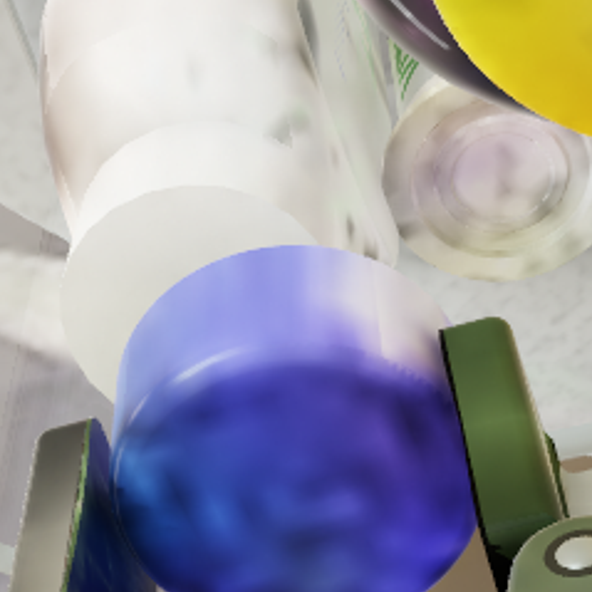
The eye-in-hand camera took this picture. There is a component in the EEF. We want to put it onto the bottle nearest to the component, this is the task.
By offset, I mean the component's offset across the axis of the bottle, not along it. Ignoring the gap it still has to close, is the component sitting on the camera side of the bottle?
Yes
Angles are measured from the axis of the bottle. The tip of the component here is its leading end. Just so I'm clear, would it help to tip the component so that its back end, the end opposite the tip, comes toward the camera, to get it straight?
Yes
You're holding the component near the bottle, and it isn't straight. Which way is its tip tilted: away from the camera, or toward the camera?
toward
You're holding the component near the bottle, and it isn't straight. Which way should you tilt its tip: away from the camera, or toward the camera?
away
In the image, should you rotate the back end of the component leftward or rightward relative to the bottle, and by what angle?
Leftward, 2°
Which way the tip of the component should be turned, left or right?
It should be turned to the right.
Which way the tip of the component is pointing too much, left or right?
It points too much to the left.
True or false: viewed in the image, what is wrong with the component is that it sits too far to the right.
True
